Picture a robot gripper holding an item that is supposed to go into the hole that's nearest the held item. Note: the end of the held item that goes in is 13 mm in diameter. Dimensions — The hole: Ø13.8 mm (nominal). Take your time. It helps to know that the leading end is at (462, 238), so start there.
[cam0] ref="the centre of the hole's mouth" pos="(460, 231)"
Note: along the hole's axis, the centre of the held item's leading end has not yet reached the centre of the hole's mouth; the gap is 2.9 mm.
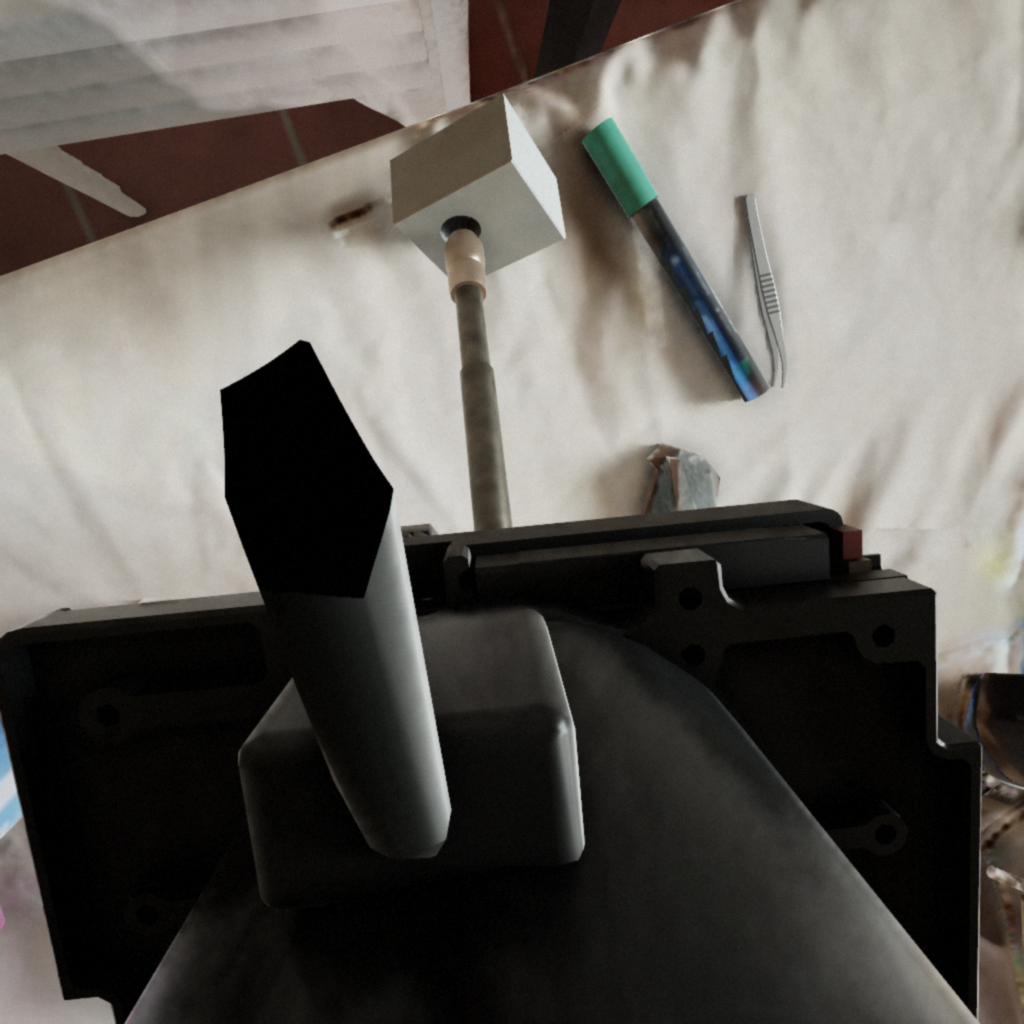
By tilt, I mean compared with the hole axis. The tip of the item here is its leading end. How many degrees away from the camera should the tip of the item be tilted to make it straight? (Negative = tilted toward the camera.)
-7°
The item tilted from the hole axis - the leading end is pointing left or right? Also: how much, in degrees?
0°
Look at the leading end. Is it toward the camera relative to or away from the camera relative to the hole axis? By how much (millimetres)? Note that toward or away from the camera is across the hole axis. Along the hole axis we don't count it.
Away, 0.3 mm
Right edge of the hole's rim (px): (481, 229)
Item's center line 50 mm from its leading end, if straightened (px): (474, 364)
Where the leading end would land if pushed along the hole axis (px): (461, 231)
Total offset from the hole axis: 0.5 mm
